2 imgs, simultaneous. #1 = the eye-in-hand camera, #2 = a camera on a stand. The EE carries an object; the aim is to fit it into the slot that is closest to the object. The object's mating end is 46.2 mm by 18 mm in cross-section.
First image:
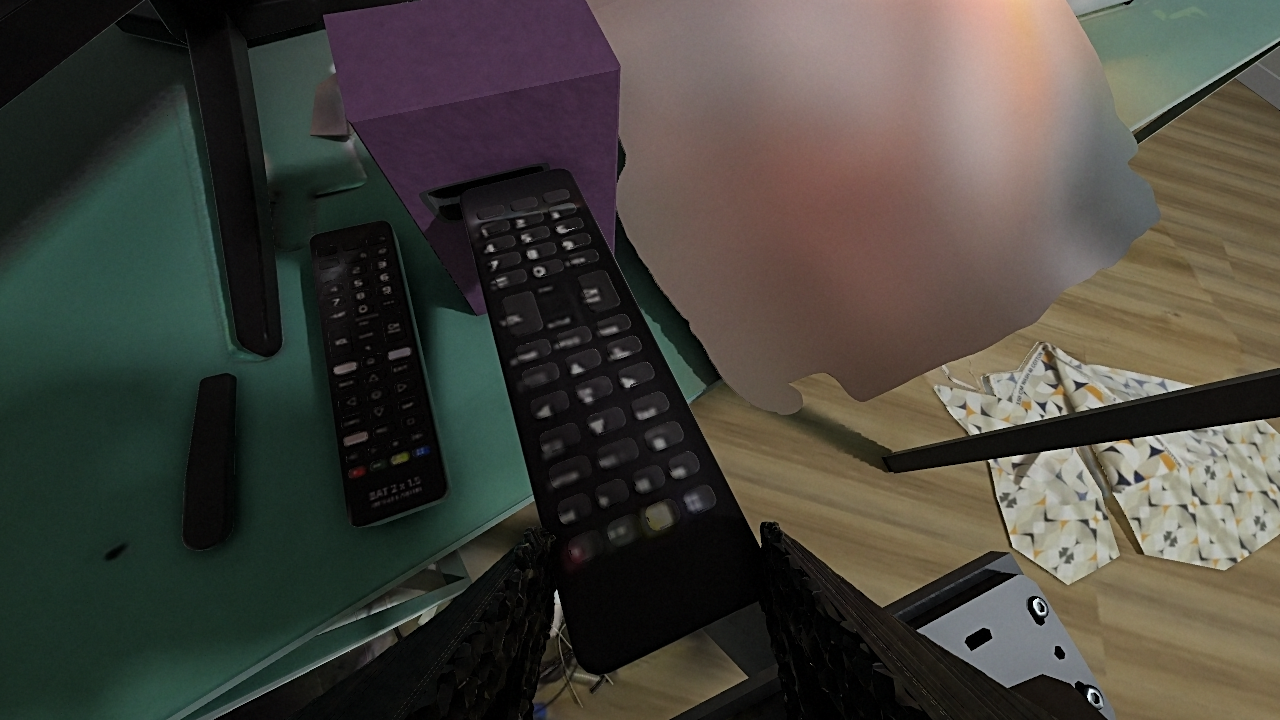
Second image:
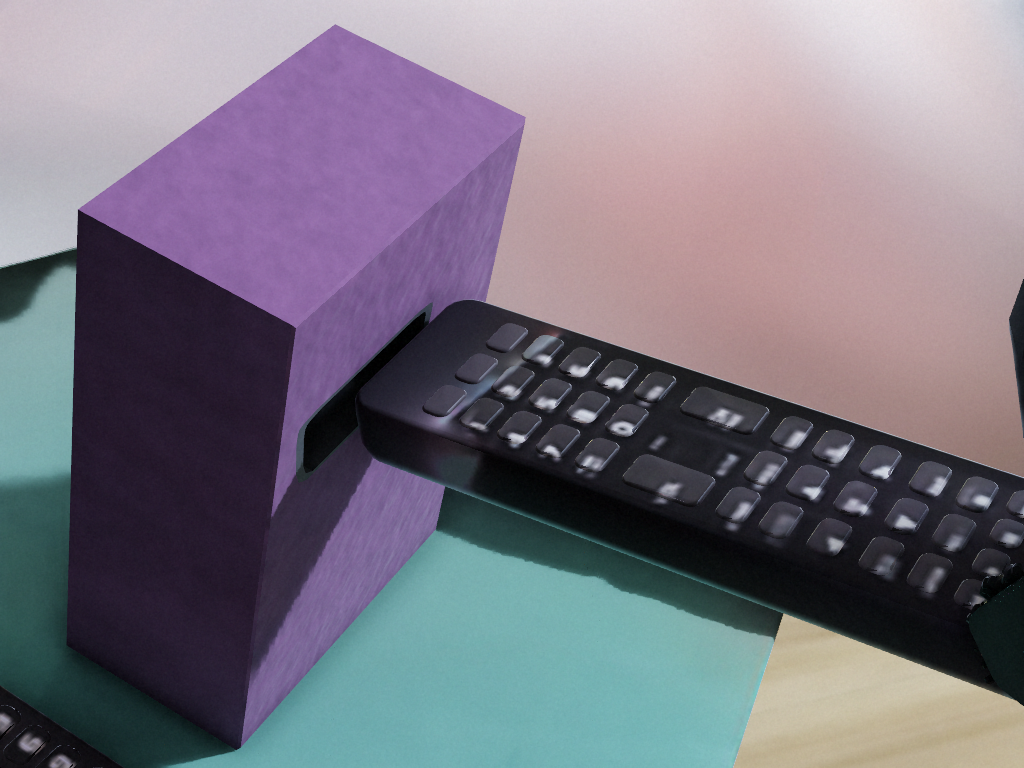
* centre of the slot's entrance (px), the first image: [491, 194]
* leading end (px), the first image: [518, 194]
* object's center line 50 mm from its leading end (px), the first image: [549, 275]
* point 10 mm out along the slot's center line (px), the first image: [498, 213]
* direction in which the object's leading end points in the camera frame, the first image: [-0.37, -0.79, 0.49]
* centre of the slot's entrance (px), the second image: [363, 394]
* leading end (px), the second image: [405, 373]
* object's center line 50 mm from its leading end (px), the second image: [606, 444]
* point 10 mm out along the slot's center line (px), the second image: [402, 415]
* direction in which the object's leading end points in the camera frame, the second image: [-0.86, -0.30, 0.41]
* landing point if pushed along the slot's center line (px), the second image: [390, 365]
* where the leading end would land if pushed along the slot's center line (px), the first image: [516, 187]
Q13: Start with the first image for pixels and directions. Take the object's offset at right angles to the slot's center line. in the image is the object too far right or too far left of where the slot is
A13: too far right
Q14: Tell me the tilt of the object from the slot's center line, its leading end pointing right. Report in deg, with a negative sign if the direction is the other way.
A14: +1
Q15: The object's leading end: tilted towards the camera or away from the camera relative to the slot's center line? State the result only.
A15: away
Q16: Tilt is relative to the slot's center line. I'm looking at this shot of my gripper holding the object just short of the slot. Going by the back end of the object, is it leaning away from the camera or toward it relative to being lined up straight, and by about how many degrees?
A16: Toward the camera, 12°
